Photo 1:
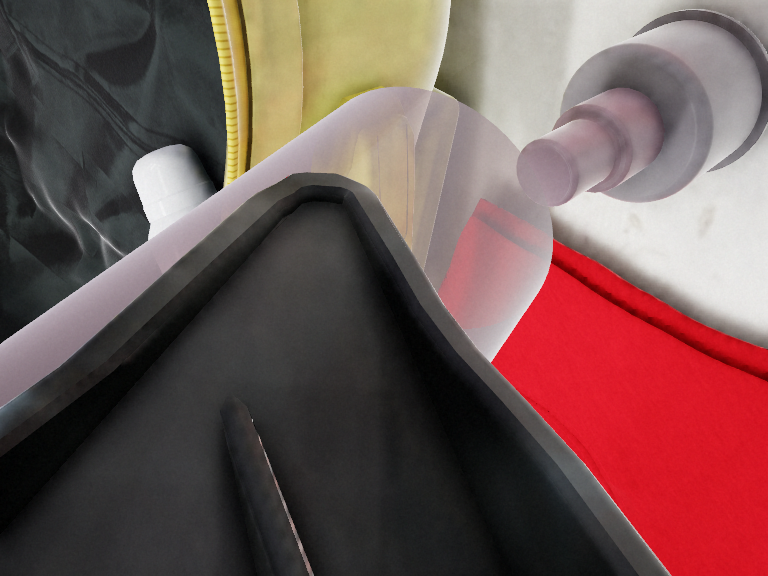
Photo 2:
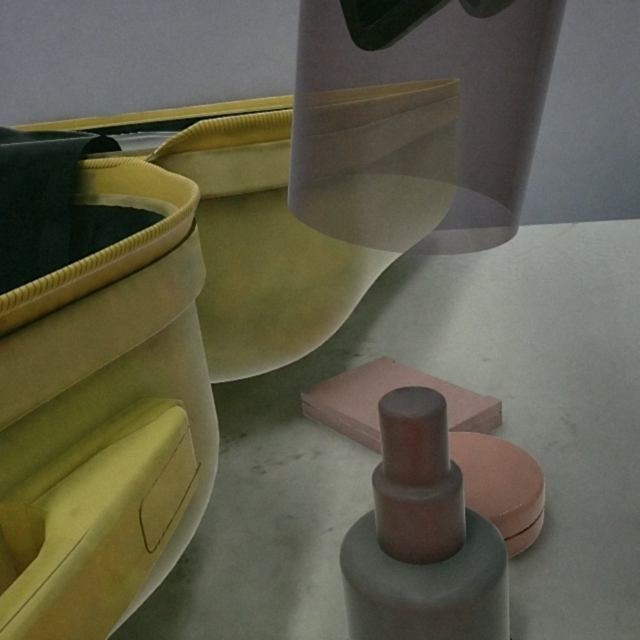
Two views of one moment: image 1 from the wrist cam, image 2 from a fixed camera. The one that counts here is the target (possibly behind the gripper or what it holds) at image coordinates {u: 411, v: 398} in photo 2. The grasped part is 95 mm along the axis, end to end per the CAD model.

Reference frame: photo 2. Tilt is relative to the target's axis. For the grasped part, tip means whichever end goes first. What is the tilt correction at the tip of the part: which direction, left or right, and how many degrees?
Right, 11°
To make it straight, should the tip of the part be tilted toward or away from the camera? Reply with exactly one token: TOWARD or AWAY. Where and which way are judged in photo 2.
TOWARD
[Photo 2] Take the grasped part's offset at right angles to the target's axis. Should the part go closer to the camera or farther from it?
Closer
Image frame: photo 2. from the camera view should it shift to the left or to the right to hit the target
to the left
